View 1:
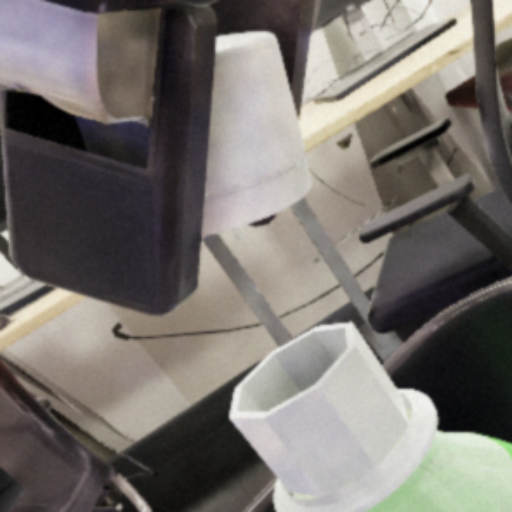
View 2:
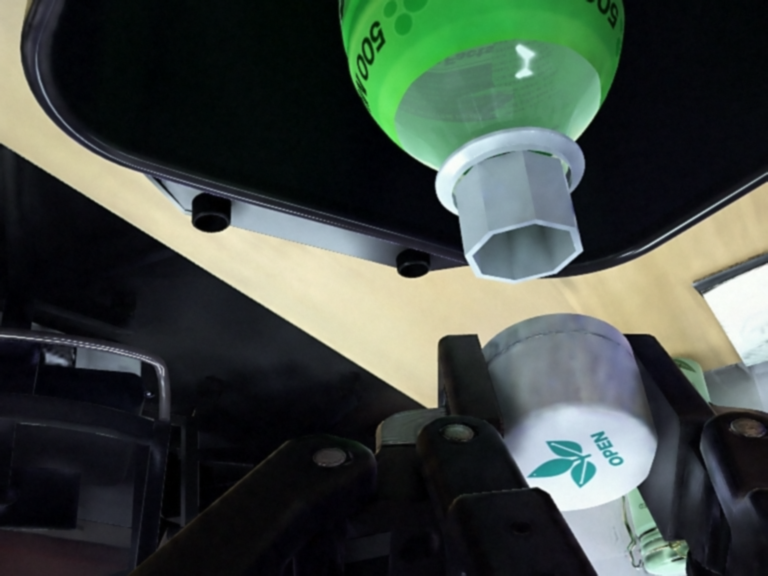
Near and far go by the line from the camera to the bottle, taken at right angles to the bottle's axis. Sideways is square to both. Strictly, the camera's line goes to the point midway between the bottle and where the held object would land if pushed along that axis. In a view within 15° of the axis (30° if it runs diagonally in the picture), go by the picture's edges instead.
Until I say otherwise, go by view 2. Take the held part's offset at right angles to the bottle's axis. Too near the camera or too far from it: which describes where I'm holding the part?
Too near the camera.
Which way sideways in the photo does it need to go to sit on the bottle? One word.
left
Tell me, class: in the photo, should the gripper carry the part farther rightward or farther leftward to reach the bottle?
It should carry it farther leftward.
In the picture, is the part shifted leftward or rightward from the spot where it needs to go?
It's shifted rightward.
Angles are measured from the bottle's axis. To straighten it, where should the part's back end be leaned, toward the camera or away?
It should be leaned away from the camera.
